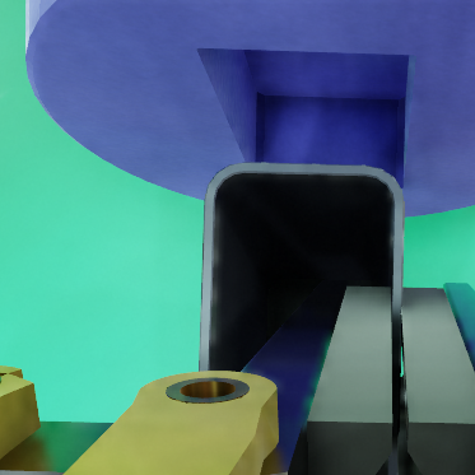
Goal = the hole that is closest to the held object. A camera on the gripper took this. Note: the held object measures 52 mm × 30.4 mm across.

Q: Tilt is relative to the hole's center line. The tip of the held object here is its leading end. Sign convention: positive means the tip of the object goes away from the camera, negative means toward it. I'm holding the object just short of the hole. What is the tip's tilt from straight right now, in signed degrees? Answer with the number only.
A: 4
